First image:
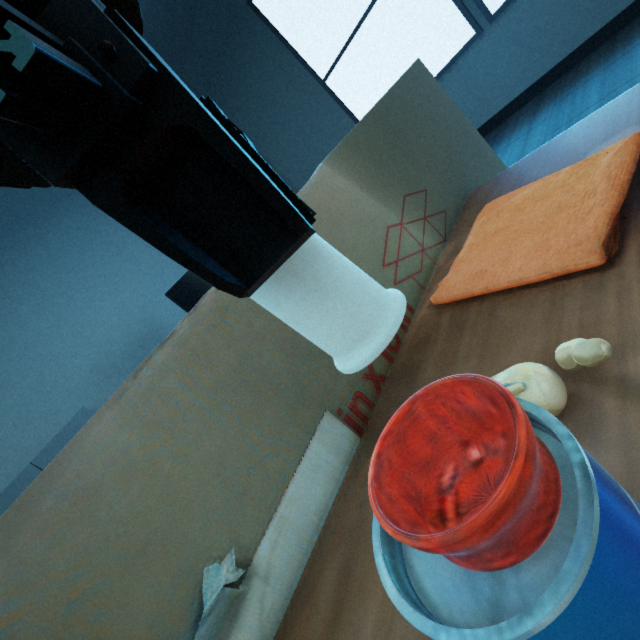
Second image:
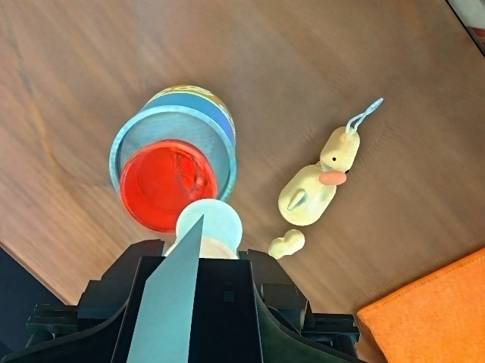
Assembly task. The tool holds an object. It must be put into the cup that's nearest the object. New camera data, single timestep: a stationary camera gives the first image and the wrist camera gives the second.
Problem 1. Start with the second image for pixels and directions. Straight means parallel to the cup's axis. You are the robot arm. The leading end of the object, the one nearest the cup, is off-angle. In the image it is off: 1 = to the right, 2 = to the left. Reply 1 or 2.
1
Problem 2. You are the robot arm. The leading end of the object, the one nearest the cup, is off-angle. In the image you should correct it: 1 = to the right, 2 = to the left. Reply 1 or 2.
2
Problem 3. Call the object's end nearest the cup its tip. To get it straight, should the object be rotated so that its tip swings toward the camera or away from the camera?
Toward the camera
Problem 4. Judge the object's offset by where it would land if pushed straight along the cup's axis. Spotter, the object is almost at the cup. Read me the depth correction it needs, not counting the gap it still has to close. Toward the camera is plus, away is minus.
+4 mm
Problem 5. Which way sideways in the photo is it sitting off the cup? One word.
right
